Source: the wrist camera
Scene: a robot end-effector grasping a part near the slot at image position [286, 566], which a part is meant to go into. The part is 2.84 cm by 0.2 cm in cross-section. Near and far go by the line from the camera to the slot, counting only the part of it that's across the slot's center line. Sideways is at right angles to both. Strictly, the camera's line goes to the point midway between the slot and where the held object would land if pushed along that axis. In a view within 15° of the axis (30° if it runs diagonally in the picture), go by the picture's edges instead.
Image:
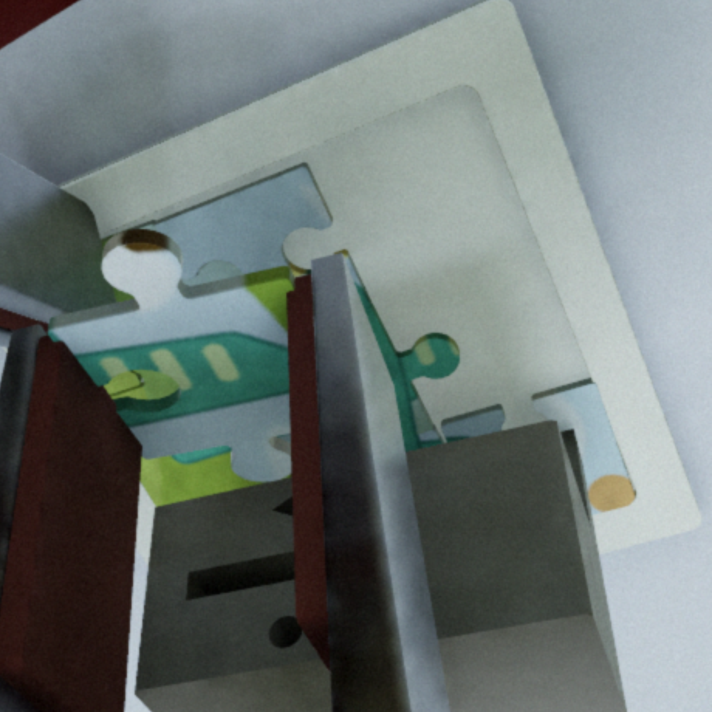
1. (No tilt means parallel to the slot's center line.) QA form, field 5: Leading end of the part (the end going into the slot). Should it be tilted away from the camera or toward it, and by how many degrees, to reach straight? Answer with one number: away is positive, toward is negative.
-8°

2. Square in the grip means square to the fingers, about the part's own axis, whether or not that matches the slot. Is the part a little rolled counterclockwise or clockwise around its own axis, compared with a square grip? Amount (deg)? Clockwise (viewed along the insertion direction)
1° clockwise
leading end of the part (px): (272, 475)
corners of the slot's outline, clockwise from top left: (188, 572), (390, 531), (392, 560), (186, 600)
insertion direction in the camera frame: [0.37, 0.64, 0.68]
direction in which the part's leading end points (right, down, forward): [0.32, 0.55, 0.77]
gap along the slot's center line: 18.3 mm
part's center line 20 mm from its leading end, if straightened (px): (214, 378)
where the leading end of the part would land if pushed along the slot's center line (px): (318, 549)
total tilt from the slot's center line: 8°
